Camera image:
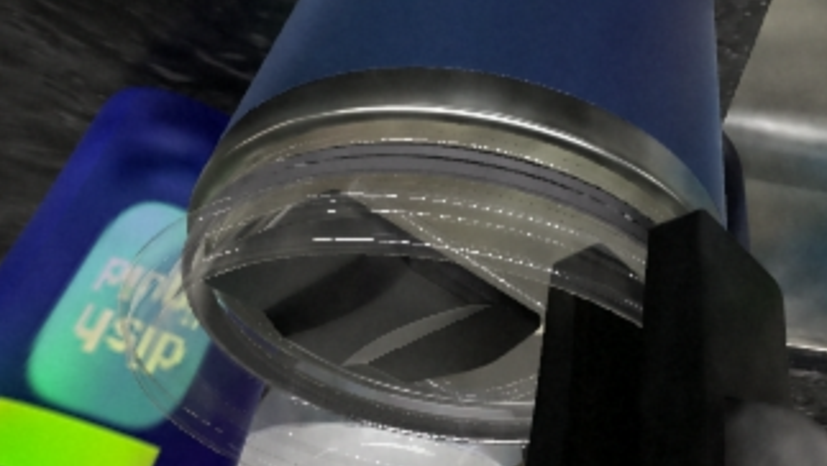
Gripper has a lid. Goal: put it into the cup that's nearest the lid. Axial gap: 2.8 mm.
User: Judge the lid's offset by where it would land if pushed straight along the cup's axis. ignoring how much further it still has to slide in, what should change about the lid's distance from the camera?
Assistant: make it farther
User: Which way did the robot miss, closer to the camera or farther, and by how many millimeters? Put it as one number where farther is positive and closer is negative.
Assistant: -4 mm
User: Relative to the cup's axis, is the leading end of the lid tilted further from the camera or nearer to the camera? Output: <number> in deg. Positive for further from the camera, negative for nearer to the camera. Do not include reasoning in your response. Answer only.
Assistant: 0
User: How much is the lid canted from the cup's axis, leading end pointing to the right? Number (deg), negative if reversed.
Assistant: 0
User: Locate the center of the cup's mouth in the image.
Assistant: (461, 294)
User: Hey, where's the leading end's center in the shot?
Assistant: (459, 297)
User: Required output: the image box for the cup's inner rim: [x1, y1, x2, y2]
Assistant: [203, 125, 707, 405]
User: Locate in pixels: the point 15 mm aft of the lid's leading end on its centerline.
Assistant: (439, 387)
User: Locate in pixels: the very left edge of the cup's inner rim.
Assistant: (203, 247)
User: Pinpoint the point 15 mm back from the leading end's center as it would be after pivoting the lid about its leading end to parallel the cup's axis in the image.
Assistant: (439, 388)
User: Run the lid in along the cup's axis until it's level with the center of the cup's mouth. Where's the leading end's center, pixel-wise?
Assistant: (462, 282)
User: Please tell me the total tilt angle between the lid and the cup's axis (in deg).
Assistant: 0 deg
